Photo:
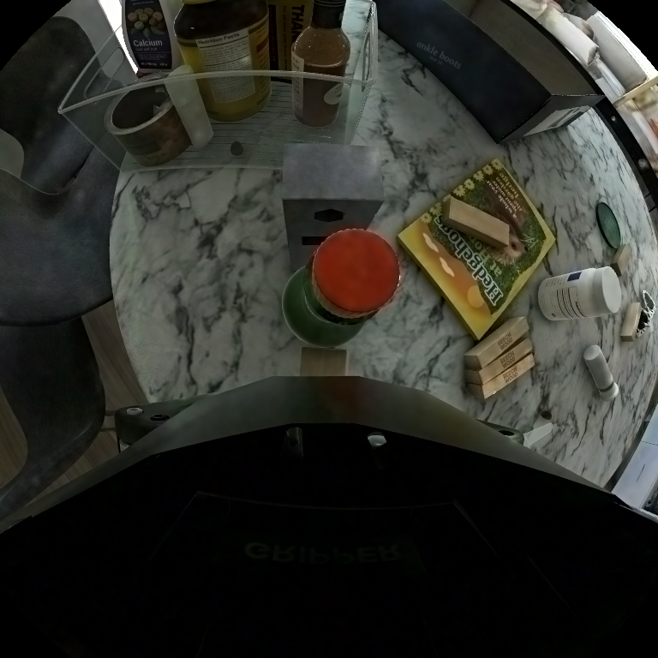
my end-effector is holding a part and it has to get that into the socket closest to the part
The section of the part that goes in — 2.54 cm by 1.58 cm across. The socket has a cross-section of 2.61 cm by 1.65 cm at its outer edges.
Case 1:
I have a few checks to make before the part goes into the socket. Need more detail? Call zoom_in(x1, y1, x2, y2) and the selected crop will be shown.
zoom_in(230, 170, 450, 390)
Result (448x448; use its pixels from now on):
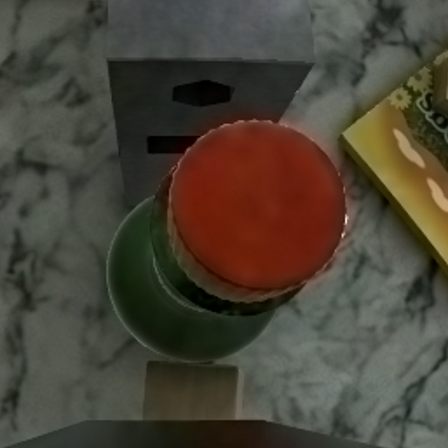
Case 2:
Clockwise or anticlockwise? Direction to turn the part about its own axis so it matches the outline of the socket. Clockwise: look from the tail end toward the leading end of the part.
Clockwise
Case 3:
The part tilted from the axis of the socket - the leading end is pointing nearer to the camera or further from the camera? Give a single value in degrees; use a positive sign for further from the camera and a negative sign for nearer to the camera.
10.5
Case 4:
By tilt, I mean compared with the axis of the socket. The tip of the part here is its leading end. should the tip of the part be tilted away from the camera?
no
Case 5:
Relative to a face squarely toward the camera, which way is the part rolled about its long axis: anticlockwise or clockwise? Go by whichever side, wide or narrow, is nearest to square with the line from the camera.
Anticlockwise
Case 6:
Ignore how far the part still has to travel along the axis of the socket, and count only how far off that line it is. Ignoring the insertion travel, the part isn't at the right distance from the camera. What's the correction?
Move it farther from the camera.
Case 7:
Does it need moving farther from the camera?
Yes.
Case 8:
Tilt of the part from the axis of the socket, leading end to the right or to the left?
Right
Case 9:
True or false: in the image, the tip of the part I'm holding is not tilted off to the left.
True
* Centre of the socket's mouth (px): [190, 145]
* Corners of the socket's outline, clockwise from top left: [147, 136], [238, 136], [230, 154], [146, 154]
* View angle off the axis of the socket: 71.0°
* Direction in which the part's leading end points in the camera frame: [0.08, -0.98, 0.21]
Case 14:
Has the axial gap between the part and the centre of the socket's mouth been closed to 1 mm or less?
No
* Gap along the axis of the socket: 65.3 mm
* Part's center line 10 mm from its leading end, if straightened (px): [197, 402]
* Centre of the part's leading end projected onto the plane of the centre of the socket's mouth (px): [191, 140]
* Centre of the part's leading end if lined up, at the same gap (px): [196, 365]
